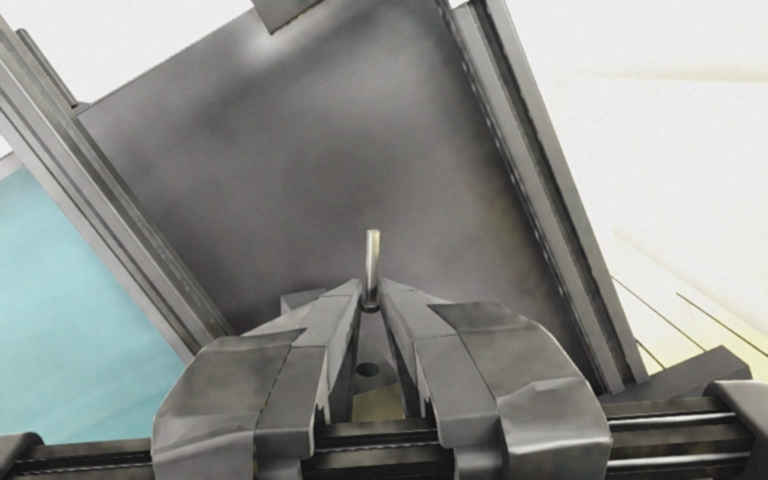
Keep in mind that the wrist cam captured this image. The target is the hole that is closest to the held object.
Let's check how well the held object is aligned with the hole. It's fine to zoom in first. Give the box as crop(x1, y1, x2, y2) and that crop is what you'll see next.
crop(270, 200, 450, 380)
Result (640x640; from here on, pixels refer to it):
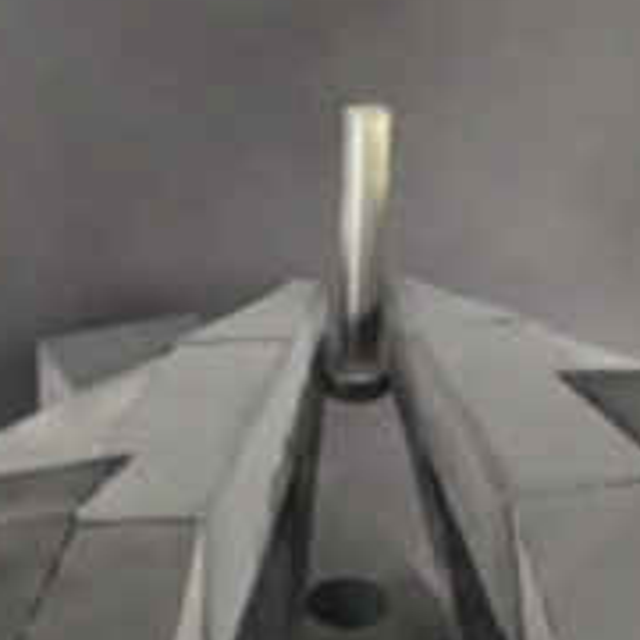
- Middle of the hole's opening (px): (347, 602)
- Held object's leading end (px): (356, 389)
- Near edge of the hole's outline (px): (346, 629)
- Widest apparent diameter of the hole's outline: 86 px
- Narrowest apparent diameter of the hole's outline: 51 px
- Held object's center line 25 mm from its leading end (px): (362, 149)
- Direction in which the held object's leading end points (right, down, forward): [-0.03, 0.95, 0.32]
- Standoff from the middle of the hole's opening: 21.2 mm
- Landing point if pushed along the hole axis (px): (350, 573)

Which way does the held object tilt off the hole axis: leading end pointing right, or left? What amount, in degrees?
0 deg

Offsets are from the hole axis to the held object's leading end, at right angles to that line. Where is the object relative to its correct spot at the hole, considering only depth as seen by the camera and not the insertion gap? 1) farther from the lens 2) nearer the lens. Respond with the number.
1

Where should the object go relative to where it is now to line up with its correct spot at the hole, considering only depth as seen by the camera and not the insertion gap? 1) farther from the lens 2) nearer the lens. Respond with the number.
2
